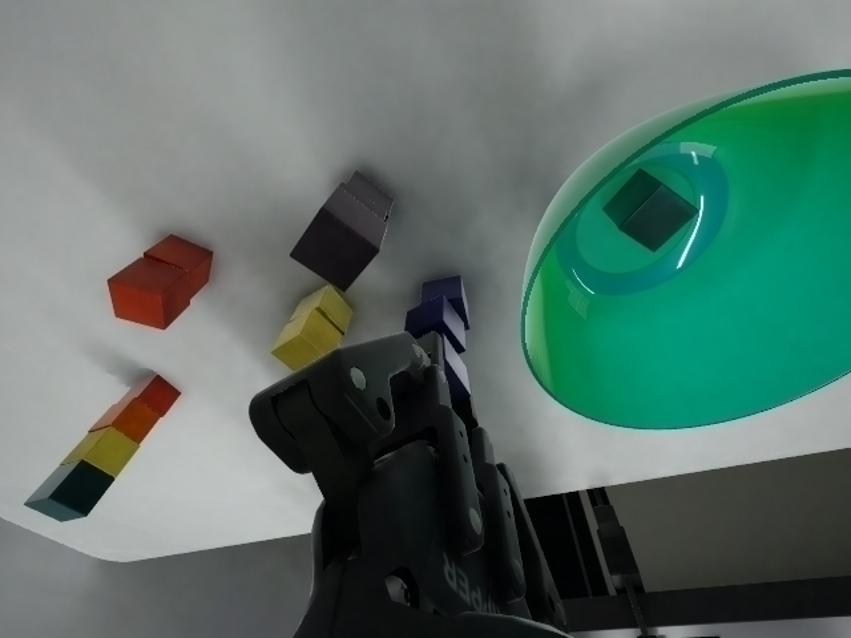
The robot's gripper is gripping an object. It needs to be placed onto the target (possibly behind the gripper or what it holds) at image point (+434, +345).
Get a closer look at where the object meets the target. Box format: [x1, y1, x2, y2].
[380, 270, 520, 410]
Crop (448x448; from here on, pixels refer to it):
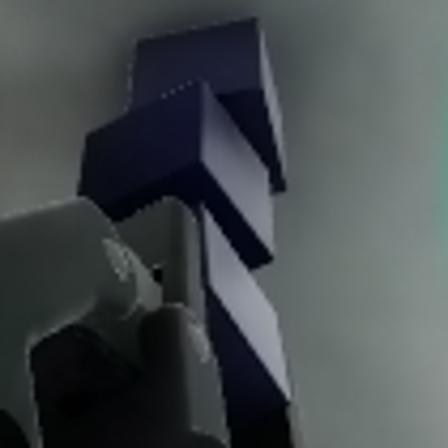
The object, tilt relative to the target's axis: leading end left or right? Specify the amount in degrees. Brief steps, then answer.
Leading end at (173, 291)
10 mm back along its center line: (175, 326)
If it were straight, that would be at (172, 335)
The difference has a component of 2.5 px right
At about 6.25 px/mm, that's 2.5 / 6.25 = 0.4 mm
Its back end leans asin(0.4 / 10) = 2° that way, so its leading end points left
Answer: left, 2 degrees
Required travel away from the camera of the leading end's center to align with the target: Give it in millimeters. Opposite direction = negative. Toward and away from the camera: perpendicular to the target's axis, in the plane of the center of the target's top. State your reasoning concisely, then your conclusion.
Leading end at (173, 291), target at (174, 242)
Gap along the axis ≈ 7.2 mm
Pushed straight on, it lands at (174, 262)
Its miss has a component of 20.5 px away from the camera
Scale that way ≈ 4.36 px/mm
Offset = 20.5 / 4.36 = 4.7 mm
Answer: -4.7
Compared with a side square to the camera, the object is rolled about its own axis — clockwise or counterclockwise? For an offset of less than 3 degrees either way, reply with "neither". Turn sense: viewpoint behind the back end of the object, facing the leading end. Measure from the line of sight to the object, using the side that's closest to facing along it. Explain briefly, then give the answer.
Across its leading end, its midline runs from (109, 324) to (240, 258)
Square to the camera, that would run from (97, 294) to (249, 289)
So it's rolled about 29° counterclockwise
Answer: counterclockwise
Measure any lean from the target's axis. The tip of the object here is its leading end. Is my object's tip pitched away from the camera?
Yes.
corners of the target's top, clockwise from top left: (69, 221), (200, 159), (277, 262), (150, 316)
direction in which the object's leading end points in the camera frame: [0.00, -0.44, 0.90]
